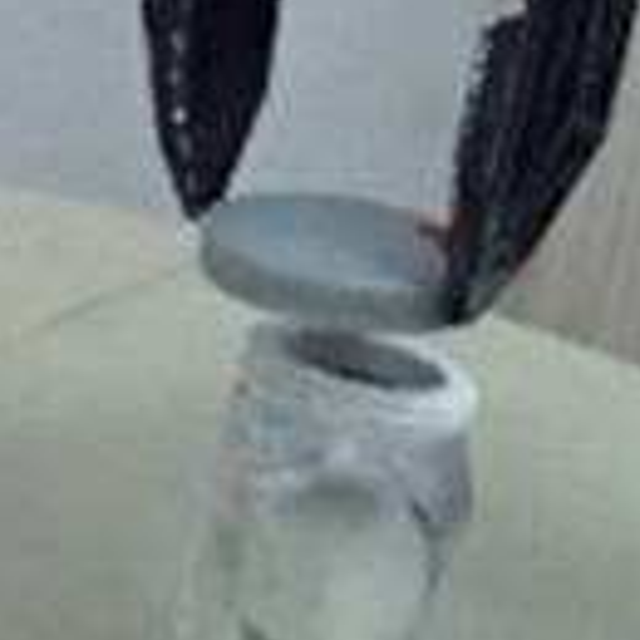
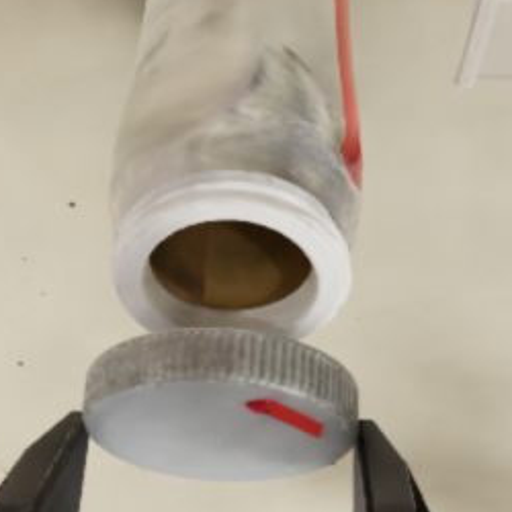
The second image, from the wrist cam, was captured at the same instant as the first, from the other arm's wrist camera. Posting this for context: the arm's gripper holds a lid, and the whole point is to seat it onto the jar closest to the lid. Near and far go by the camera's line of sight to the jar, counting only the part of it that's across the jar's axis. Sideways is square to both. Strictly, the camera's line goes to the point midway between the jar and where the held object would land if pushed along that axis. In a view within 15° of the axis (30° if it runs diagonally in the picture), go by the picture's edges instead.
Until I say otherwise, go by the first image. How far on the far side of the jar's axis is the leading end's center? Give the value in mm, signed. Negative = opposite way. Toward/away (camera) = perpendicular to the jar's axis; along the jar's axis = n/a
-10

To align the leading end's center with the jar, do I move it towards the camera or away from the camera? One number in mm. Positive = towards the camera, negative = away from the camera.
-10

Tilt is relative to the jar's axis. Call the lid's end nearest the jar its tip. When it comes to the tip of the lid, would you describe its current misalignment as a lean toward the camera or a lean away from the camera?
Away

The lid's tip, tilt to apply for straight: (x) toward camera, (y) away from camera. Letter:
x

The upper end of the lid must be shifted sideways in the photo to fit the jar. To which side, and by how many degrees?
Right, 4°

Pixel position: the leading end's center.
[341, 279]

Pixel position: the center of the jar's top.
[361, 355]

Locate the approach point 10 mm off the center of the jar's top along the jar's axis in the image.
[371, 306]

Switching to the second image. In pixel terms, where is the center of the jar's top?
[227, 287]

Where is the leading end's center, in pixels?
[220, 392]

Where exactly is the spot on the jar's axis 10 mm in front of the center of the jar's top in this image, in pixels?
[224, 329]

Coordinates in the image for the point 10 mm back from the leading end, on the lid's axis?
[217, 442]

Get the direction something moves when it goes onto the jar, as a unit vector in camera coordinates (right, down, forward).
[0.09, -0.81, 0.58]

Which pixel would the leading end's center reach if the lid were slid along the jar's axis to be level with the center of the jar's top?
[225, 325]

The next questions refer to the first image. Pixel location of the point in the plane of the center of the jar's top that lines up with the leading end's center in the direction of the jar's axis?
[326, 361]

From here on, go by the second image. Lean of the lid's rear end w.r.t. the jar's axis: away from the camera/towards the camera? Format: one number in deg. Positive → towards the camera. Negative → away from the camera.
-9

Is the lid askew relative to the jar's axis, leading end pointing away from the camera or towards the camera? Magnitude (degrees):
Towards, 9 deg
